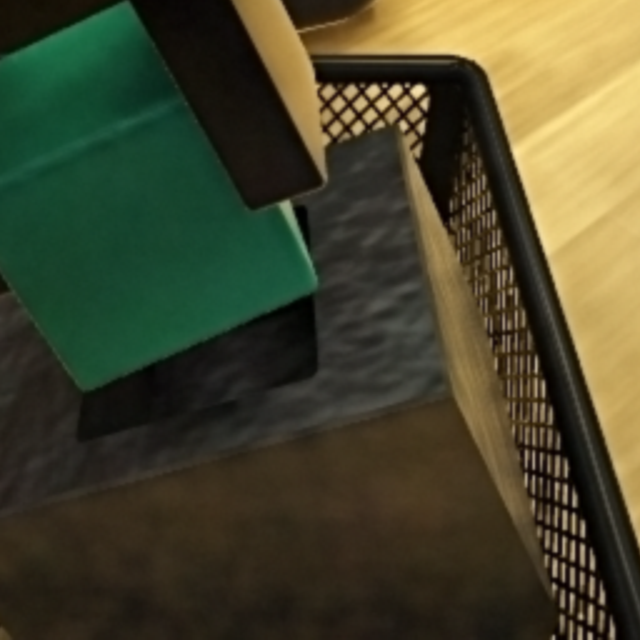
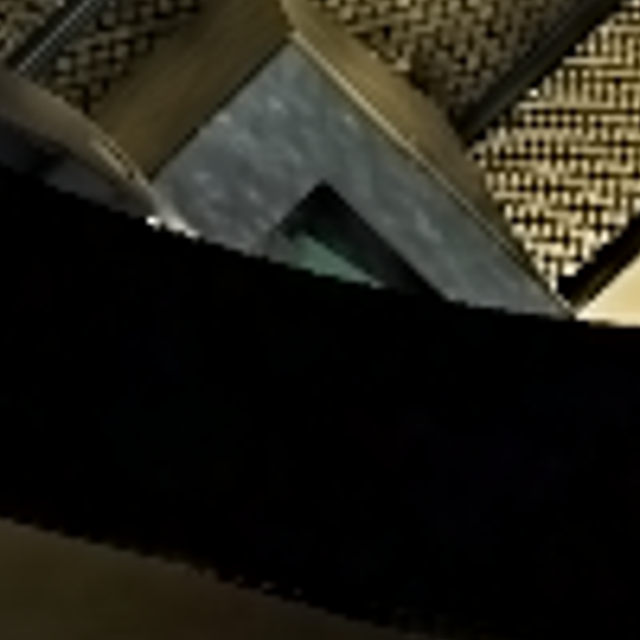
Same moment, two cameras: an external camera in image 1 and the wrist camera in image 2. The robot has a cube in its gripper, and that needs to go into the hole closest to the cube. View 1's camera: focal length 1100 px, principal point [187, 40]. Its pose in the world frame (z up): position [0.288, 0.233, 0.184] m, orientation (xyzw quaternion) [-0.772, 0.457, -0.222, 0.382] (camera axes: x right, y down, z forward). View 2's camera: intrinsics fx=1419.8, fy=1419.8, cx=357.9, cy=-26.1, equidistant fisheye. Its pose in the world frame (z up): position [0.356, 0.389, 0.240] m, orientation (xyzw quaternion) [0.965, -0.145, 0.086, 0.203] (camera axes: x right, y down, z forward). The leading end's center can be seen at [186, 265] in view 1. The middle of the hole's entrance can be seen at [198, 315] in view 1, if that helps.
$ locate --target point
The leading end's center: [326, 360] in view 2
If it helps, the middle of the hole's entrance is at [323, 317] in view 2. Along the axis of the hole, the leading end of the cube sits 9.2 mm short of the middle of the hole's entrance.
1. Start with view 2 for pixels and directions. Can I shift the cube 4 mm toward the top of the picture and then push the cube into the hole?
Not yet. Twist the cube 10° clockwise, as seen from its back end. Then make that move, and slide it straight in.
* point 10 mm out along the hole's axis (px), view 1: [160, 251]
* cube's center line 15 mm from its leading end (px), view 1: [123, 158]
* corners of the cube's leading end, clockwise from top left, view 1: [76, 242], [274, 152], [323, 293], [81, 399]
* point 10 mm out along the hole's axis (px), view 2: [324, 333]
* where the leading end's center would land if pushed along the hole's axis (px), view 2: [325, 344]
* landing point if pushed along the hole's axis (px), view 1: [221, 325]

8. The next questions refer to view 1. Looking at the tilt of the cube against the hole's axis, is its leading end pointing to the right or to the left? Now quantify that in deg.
0°

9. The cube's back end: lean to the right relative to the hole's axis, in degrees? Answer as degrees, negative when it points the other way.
0

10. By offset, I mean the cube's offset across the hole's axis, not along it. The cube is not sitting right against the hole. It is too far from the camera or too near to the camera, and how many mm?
Too near to the camera, by 4 mm.

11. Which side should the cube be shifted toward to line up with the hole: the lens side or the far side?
the far side
